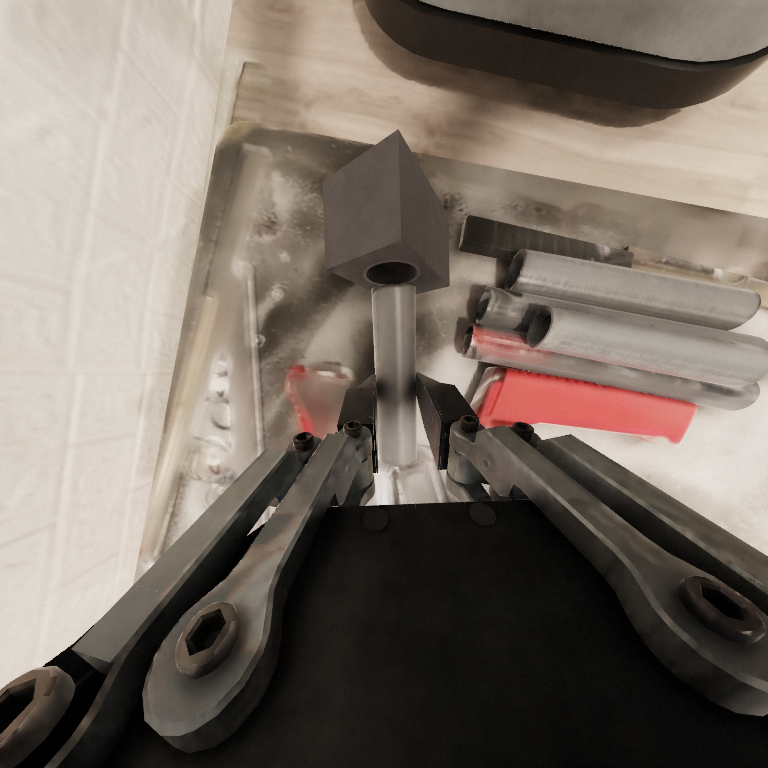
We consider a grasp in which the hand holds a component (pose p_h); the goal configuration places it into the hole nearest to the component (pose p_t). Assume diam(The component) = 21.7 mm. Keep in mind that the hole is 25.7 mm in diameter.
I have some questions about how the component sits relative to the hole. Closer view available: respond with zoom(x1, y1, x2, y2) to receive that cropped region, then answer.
zoom(250, 260, 530, 540)
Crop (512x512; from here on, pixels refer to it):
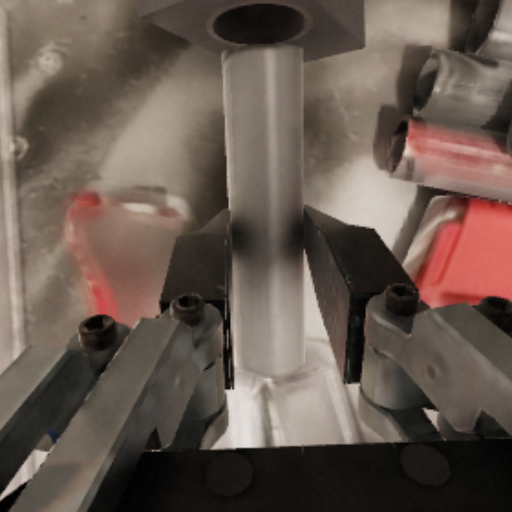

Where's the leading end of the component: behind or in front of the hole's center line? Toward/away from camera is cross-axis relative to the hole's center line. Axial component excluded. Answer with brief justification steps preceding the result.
Leading end at (262, 52), hole at (259, 26)
Gap along the axis ≈ 7.7 mm
Pushed straight in, it lands at (261, 23)
Its miss has a component of 3.0 px toward the viewer
Scale that way ≈ 1.61 px/mm
Offset = 3.0 / 1.61 = 1.9 mm
Answer: in front

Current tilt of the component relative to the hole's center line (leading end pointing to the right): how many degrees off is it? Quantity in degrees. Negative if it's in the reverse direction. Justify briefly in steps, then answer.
Leading end at (262, 52)
50 mm back along its center line: (266, 231)
If it were straight, that would be at (267, 236)
The difference has a component of 0.1 px to the right
At about 3.52 px/mm, that's 0.1 / 3.52 = 0.0 mm
Its tail end leans asin(0.0 / 50) = 0° that way
Answer: 0

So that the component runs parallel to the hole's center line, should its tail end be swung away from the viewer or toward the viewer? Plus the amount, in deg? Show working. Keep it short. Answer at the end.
If it were straight, the component would be seen about 69° from end-on
It's seen about 80° from end-on
Its tail end leans 80 - 69 = 11° away from the viewer, so its leading end points toward the viewer
Answer: toward, 11 degrees

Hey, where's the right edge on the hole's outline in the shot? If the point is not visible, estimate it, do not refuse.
(306, 24)

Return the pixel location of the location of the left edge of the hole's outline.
(212, 28)

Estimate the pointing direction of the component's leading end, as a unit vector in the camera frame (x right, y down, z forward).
[-0.04, -0.98, -0.21]

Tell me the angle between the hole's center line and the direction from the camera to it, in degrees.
67 degrees

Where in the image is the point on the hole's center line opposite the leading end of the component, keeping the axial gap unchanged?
(260, 54)
